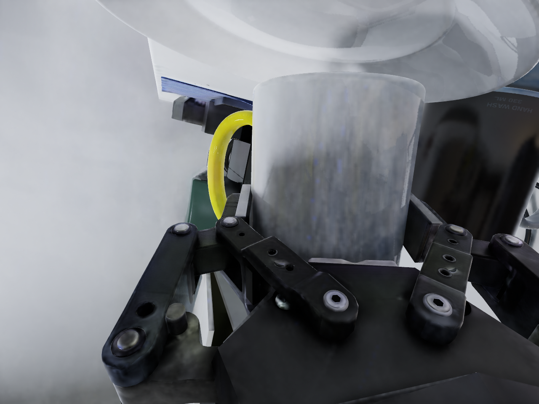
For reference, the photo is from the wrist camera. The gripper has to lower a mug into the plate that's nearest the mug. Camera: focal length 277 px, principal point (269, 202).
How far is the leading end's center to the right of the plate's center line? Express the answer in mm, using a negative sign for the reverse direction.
23.2

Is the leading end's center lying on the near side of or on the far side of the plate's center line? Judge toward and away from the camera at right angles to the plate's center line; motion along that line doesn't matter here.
near side

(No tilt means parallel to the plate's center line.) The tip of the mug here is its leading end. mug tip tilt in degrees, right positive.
-10

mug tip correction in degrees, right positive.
10
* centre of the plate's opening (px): (294, 55)
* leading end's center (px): (334, 90)
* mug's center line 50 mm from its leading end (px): (326, 188)
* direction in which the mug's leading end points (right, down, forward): [0.03, -0.98, -0.22]
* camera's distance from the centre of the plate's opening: 16.0 cm
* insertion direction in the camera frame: [0.21, -0.95, -0.22]
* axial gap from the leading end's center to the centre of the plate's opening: 12.9 mm
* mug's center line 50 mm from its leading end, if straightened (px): (309, 186)
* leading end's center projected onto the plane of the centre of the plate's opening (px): (341, 62)
